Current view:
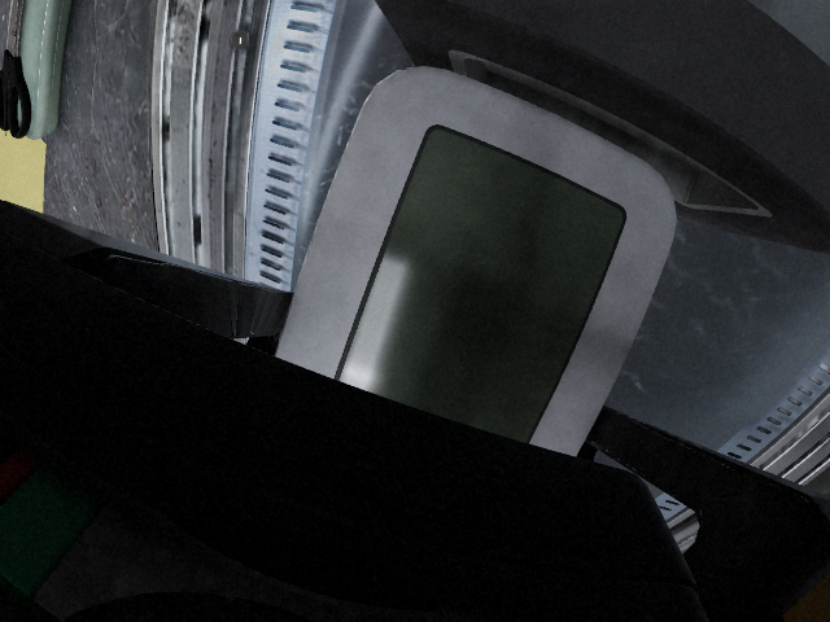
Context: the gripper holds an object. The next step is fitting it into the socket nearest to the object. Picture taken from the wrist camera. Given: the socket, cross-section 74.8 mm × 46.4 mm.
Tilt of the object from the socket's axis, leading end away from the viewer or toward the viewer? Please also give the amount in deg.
away, 7 degrees

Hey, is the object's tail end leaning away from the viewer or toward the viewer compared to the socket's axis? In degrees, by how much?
toward, 7 degrees

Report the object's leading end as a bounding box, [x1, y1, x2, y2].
[419, 55, 670, 188]

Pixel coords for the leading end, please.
(528, 132)

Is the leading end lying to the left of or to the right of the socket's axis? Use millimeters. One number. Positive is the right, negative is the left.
-18.5

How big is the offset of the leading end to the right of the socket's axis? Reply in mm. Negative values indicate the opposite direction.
-18.5

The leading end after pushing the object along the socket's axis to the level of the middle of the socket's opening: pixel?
(537, 112)

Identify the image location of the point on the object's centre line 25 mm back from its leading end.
(495, 221)

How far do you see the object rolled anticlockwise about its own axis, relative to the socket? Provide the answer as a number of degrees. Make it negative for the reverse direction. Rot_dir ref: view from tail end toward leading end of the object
-7

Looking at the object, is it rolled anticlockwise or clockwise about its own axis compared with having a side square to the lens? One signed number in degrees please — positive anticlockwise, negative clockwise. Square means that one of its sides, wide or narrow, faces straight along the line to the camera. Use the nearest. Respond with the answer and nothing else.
-9

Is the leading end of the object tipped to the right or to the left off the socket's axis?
left
